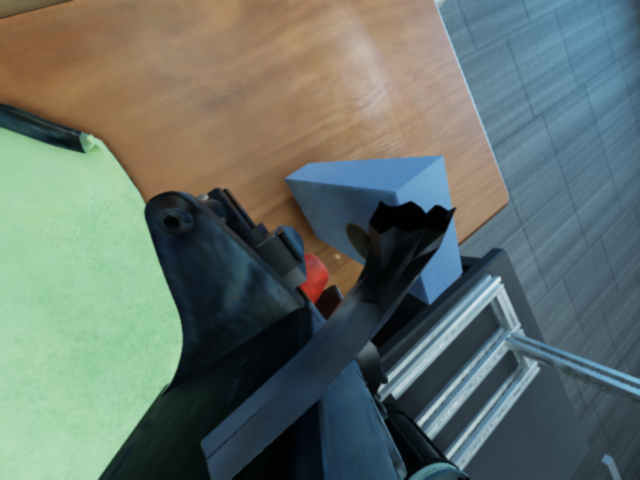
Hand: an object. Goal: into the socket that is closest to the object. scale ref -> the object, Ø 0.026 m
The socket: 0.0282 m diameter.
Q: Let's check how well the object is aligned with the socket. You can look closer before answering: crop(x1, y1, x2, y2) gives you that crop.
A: crop(260, 150, 410, 300)
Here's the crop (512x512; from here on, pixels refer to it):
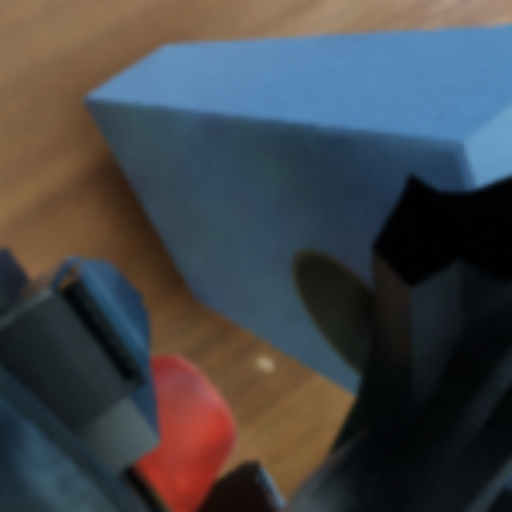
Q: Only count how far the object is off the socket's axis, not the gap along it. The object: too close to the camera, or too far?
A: Too close
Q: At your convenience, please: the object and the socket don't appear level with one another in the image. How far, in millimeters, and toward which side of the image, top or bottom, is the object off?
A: Toward the top, 6.3 mm
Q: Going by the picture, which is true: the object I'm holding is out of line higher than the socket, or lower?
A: higher
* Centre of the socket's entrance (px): (354, 326)
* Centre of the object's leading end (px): (210, 388)
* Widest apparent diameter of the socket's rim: 175 px
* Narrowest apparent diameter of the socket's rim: 63 px
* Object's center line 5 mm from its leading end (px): (184, 410)
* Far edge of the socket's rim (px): (330, 343)
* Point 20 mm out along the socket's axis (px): (261, 401)
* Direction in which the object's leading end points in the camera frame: [0.77, -0.59, 0.24]
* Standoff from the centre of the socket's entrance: 26.2 mm
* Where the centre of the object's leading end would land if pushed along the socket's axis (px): (341, 286)
